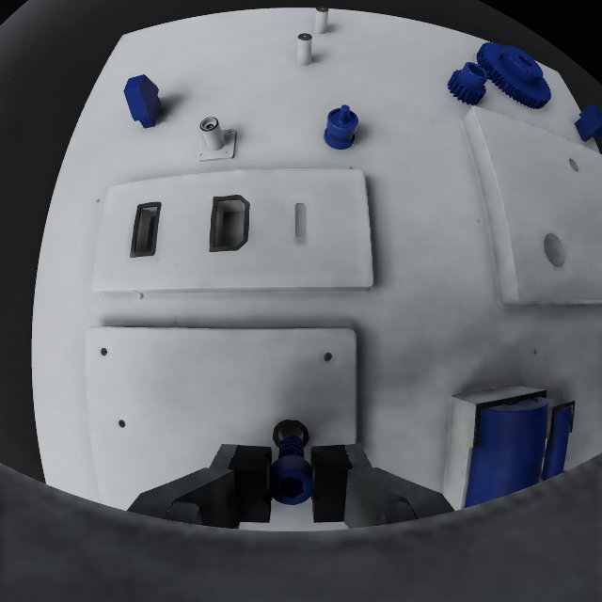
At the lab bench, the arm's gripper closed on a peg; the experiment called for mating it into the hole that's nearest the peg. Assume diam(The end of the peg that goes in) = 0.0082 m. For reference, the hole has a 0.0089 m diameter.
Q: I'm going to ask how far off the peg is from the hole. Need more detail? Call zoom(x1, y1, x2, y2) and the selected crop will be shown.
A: zoom(240, 410, 340, 510)
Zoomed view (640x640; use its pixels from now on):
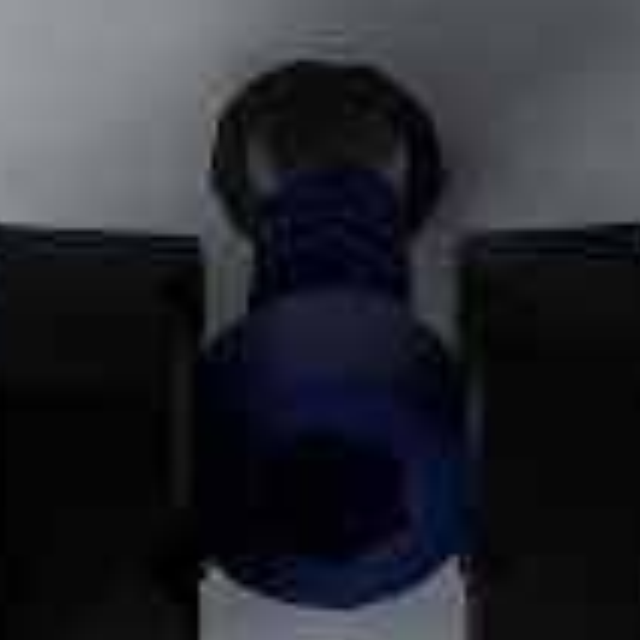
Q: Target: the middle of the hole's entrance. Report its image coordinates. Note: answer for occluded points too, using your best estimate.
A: (326, 167)
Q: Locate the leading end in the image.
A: (331, 219)
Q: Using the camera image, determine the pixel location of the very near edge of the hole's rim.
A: (330, 92)
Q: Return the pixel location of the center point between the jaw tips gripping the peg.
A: (331, 344)
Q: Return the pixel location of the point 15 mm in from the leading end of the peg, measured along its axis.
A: (330, 350)
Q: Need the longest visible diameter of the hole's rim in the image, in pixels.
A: 159
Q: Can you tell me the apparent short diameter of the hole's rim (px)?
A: 146
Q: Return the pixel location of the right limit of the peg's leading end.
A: (406, 222)
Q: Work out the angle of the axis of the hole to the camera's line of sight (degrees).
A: 18
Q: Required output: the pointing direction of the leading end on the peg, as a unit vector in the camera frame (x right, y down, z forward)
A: [-0.02, 0.02, 1.00]
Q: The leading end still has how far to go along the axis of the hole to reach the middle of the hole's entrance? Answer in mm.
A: 2 mm
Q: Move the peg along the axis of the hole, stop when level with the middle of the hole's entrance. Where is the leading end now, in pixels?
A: (332, 206)
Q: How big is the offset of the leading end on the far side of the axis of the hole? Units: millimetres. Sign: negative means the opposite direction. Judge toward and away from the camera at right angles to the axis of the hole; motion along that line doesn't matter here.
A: 2
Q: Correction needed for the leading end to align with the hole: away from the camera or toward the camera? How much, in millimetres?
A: 2 mm toward
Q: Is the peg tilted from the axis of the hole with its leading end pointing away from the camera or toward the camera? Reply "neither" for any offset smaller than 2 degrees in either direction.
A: toward
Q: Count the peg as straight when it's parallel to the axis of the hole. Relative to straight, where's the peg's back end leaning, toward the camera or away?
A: It's leaning away from the camera.
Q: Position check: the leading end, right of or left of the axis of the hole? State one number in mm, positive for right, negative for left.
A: 0
